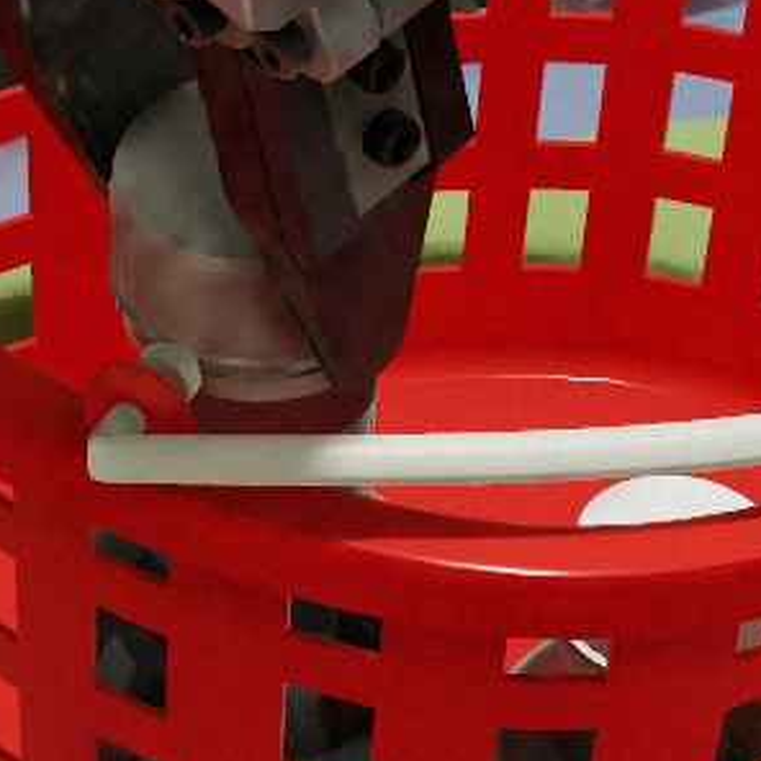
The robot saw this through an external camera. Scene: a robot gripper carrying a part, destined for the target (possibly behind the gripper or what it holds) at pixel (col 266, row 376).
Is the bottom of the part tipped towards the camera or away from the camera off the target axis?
away

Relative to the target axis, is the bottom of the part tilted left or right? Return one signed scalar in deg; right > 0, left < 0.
6

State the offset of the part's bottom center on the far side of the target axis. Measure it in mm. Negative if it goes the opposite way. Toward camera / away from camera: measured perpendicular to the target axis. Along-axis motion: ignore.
2.9

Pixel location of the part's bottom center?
(266, 302)

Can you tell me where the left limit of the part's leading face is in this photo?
(121, 303)

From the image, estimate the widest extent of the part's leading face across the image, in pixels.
291 px

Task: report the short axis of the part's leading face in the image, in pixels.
200 px

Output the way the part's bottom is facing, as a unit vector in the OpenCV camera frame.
[0.06, 0.72, 0.69]

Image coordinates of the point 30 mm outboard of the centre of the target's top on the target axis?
(282, 132)

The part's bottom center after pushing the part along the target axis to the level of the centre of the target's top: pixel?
(262, 357)
